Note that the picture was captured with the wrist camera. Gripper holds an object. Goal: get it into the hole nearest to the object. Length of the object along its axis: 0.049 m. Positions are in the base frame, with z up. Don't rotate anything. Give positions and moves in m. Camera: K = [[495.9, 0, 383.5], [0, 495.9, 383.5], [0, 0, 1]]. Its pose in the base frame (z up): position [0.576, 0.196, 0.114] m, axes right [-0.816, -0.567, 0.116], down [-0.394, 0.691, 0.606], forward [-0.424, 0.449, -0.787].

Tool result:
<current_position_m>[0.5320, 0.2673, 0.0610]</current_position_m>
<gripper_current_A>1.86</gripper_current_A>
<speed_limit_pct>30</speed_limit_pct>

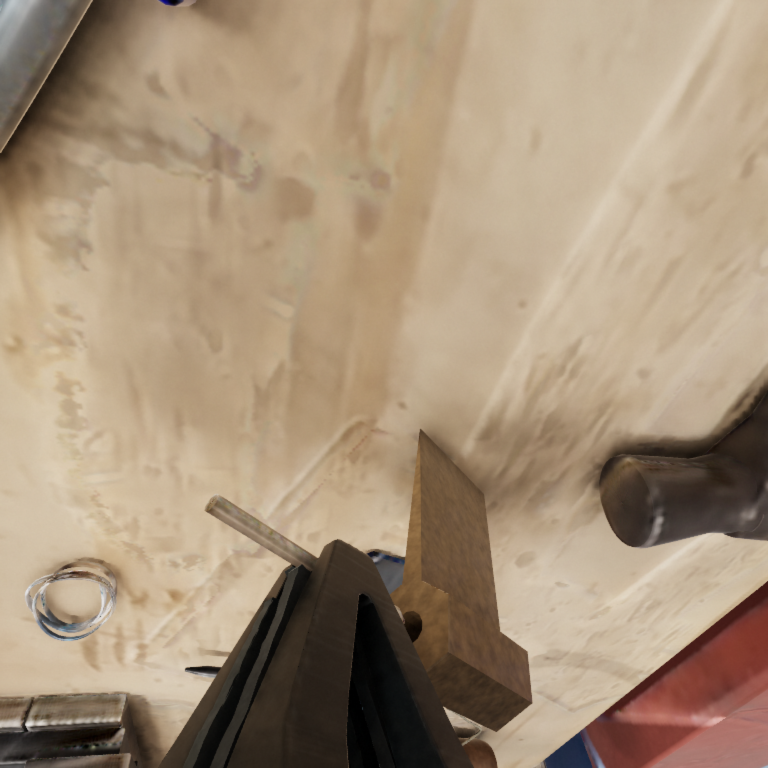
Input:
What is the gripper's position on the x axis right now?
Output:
0.5320
